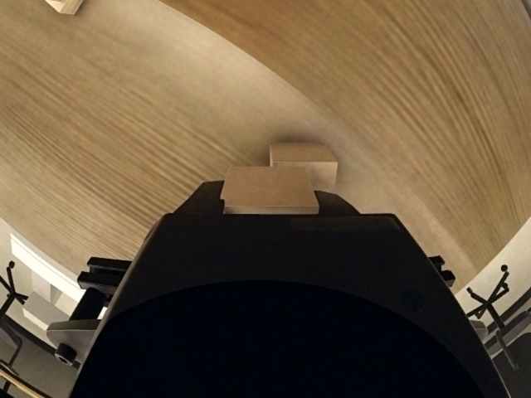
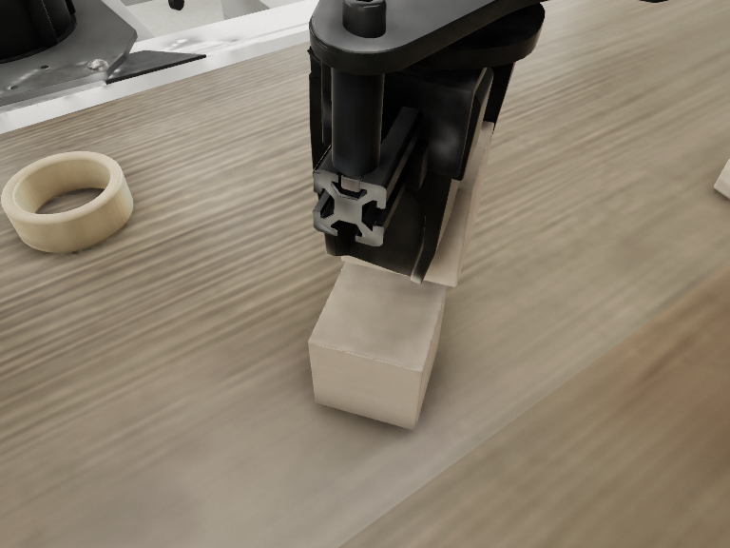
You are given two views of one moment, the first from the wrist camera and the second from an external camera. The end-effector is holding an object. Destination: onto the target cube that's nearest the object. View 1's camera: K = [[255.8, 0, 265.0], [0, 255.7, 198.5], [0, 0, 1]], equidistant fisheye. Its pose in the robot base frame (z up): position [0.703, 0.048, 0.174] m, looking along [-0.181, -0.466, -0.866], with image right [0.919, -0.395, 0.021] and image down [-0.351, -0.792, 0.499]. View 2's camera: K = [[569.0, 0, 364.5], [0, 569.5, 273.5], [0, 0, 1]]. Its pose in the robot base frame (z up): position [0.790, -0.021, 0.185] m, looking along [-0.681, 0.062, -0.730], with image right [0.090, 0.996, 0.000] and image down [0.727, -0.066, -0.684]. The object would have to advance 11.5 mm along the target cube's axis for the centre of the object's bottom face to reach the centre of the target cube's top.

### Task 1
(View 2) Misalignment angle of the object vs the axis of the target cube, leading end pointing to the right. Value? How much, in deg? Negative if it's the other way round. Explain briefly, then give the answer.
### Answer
Leading end at [412, 236]
10 mm back along its center line: [415, 205]
If it were straight, that would be at [415, 206]
The difference has a component of 0.0 px to the left
At about 4.14 px/mm, that's 0.0 / 4.14 = 0.0 mm
Its tail end leans asin(0.0 / 10) = 0° that way
=> 0
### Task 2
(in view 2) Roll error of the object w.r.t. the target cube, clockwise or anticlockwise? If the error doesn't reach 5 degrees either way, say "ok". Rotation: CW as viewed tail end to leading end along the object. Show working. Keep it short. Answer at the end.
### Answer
Across its leading end, its midline runs from [359, 224] to [467, 248]
Matched to the target cube, that would run from [359, 225] to [467, 247]
So it's rolled about 1° clockwise
=> ok
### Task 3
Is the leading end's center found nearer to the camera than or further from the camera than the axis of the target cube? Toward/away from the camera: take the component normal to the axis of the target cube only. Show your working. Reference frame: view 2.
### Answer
View 2: leading end at [412, 236], target cube at [380, 311]
View 1: leading end at [266, 199], target cube at [304, 191]
Let g be the gap along the axis, d the offset away from view 2's camera, and s the offset to the right in view 2
s ≈ 6.9 mm
In view 2 it looks 19.4 mm out along the axis: 0.63 g + 0.77 d - 0.03 s = 19.4
In view 1 it looks -15.1 mm across the axis (right is positive): -0.99 d + 0.11 s = -15.1
Solving: g = 11.5 mm, d = 16.0 mm
=> Further
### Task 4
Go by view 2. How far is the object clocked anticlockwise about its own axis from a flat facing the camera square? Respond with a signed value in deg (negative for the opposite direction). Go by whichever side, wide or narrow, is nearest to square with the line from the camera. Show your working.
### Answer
Across its leading end, its midline runs from [359, 224] to [467, 248]
Square to the camera, that would run from [357, 232] to [468, 240]
So it's rolled about 12° clockwise
=> -12
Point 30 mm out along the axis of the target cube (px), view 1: [316, 232]
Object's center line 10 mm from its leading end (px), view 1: [267, 212]
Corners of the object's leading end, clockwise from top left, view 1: [228, 166], [304, 166], [299, 227], [233, 227]
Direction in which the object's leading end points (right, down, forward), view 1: [-0.01, -0.50, 0.86]
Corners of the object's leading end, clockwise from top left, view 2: [376, 192], [478, 213], [455, 288], [341, 261]
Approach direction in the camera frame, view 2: [0.00, 0.68, 0.73]
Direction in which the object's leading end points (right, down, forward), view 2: [0.00, 0.69, 0.72]
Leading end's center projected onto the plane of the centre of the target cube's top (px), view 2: [409, 267]
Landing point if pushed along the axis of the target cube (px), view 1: [266, 185]
